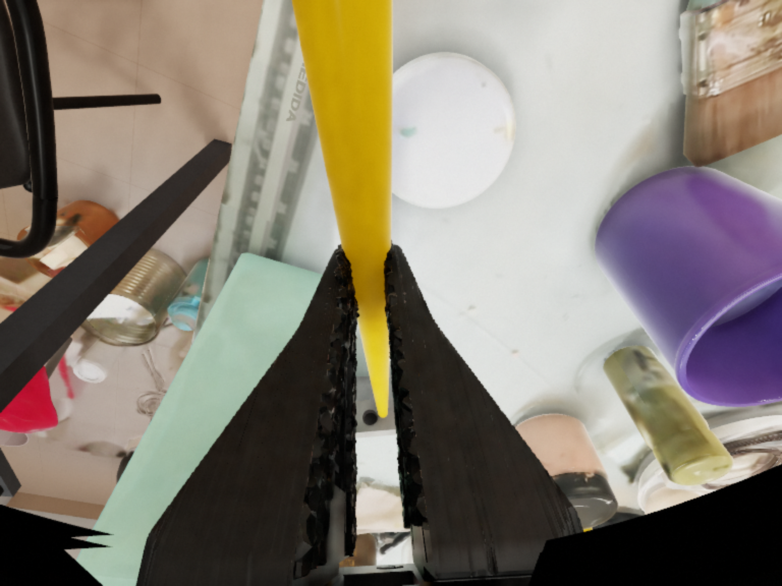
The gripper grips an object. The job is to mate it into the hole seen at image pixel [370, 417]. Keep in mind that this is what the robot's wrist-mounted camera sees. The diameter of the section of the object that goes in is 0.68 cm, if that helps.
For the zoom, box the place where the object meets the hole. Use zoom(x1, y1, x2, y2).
zoom(340, 350, 450, 460)
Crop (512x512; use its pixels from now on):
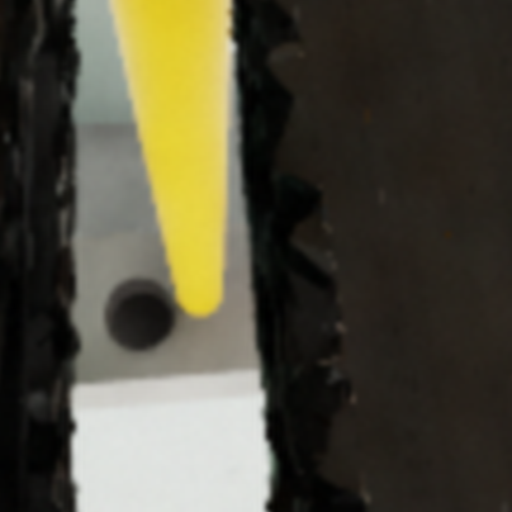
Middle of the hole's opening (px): (139, 314)
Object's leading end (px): (199, 291)
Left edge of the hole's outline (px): (103, 313)
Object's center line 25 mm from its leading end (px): (194, 239)
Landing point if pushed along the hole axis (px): (199, 293)

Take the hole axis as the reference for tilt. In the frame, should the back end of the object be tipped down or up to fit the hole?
down

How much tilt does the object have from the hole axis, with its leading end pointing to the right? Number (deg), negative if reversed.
+1

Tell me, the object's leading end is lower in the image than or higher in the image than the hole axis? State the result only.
Higher

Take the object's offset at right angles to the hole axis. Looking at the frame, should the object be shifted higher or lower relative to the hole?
Lower
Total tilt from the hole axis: 6°
